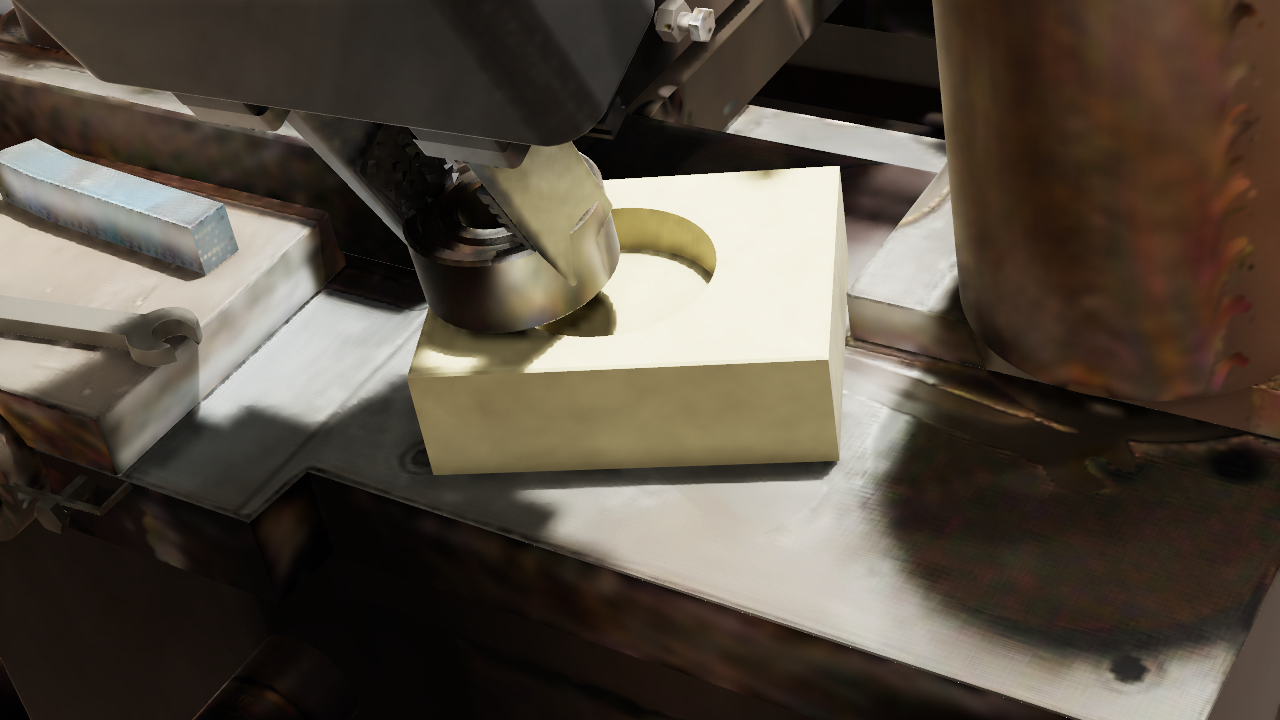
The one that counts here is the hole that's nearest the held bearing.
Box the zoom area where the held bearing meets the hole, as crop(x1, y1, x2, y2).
crop(210, 0, 820, 610)
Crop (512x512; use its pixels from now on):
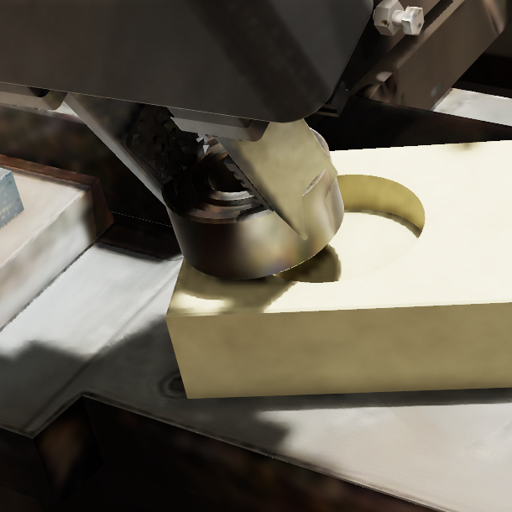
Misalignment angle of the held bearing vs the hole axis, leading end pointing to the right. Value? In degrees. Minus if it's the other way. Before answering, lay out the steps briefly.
Leading end at x=262, y=227
10 mm back along its center line: x=254, y=200
If it were straight, that would be at x=256, y=200
The difference has a component of 2.1 px to the left
At about 3.42 px/mm, that's 2.1 / 3.42 = 0.6 mm
Its top leans asin(0.6 / 10) = 3° that way, so its leading end points to the right
So: +3
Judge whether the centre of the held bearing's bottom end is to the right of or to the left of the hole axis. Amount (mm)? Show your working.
Leading end at x=262, y=227, hole at x=334, y=226
Gap along the axis ≈ 3.1 mm
Pushed straight in, it lands at x=264, y=235
Its miss has a component of 70.8 px to the left
Scale that way ≈ 3.37 px/mm
Offset = 70.8 / 3.37 = 21.0 mm
So: left, 21.0 mm
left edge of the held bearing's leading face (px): x=180, y=248
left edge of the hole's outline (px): x=245, y=244
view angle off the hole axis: 55°
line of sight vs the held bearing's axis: 55°
